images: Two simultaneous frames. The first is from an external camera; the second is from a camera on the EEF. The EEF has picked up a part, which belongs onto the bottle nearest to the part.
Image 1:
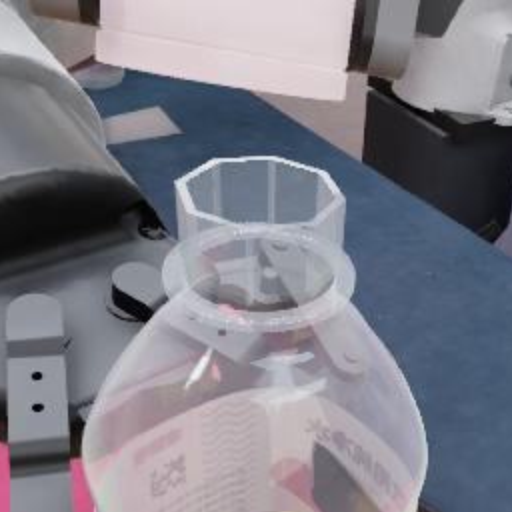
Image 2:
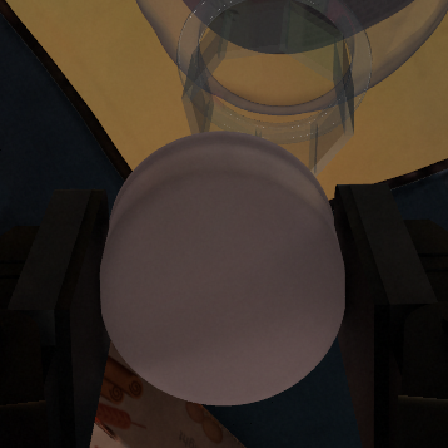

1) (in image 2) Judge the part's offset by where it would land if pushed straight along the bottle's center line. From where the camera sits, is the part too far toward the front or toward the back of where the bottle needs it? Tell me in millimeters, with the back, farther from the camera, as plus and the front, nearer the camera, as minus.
+7.9 mm

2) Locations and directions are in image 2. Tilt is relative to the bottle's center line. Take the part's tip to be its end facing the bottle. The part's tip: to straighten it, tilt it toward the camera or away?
Toward, by 18°.

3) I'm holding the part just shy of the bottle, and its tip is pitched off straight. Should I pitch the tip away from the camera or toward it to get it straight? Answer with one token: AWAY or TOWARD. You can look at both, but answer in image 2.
TOWARD

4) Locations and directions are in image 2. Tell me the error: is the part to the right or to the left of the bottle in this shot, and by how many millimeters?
To the left, 4.0 millimeters

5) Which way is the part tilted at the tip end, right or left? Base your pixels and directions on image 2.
Left
